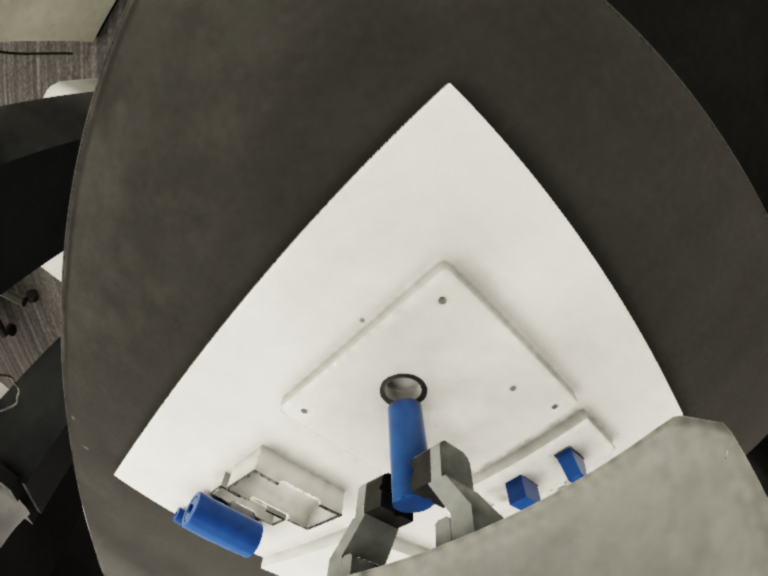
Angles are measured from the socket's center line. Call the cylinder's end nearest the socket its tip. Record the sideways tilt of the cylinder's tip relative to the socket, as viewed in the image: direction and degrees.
Left, 4°
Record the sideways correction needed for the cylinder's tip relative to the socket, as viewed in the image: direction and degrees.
Right, 4°
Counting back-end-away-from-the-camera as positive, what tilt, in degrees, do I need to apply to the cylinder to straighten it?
-3 degrees
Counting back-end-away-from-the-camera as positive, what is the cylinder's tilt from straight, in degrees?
3 degrees
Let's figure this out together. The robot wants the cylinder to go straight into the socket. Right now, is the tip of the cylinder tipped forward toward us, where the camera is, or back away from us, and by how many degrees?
Forward toward us, 3 degrees.
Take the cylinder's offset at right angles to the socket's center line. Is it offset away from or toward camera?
Away
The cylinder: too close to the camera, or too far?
Too far
